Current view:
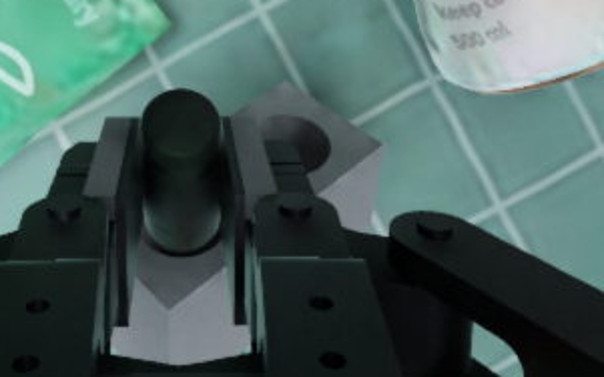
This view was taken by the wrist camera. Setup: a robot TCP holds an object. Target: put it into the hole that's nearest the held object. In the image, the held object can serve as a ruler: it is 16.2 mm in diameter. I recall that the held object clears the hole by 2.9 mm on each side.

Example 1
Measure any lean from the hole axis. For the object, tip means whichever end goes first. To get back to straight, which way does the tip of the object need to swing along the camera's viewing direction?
Toward the camera

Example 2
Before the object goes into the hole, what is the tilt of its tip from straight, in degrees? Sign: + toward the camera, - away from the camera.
-19°

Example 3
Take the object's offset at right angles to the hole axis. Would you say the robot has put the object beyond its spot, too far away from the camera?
No

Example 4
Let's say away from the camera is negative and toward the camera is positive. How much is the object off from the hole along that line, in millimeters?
+10.1 mm

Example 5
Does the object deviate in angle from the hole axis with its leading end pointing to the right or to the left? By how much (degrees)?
0 degrees
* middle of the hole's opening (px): [181, 218]
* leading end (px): [182, 214]
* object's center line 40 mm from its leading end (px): [180, 126]
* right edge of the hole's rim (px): [229, 217]
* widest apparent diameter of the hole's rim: 94 px
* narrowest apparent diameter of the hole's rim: 74 px
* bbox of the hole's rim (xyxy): [134, 182, 229, 257]
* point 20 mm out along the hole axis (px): [181, 156]
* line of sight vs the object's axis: 22 degrees
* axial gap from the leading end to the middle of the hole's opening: 1.32 cm
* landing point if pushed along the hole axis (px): [182, 254]
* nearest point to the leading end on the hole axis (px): [181, 178]
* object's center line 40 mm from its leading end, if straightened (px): [180, 69]
